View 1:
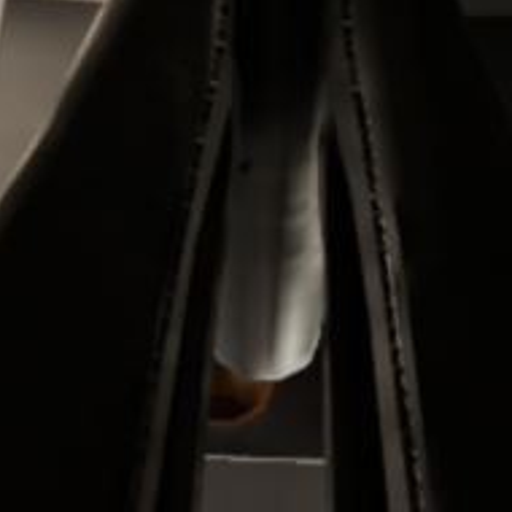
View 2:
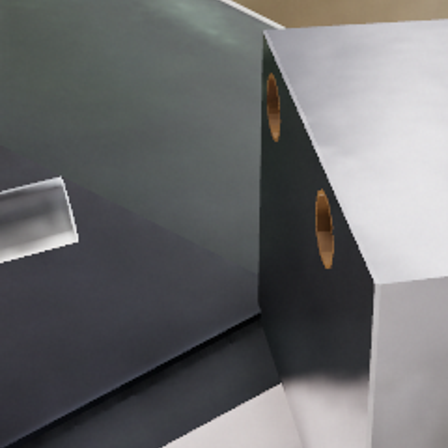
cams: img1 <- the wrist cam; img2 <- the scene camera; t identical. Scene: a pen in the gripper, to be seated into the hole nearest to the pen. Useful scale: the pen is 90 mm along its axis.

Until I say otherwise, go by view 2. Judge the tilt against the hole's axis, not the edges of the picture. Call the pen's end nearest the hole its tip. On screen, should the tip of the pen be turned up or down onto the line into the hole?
down
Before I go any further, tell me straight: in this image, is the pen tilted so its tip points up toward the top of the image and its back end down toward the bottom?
Yes
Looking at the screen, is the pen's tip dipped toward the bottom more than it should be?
No
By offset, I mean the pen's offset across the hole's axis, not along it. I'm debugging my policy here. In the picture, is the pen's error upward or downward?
Upward
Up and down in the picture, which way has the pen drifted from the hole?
Up
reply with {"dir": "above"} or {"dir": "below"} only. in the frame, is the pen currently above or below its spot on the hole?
{"dir": "above"}
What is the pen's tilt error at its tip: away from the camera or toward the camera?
The tip is off by 6° toward the camera.
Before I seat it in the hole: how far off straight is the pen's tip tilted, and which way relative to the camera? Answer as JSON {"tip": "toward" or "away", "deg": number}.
{"tip": "toward", "deg": 6}
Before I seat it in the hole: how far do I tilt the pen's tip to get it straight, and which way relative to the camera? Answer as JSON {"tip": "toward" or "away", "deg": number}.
{"tip": "away", "deg": 6}
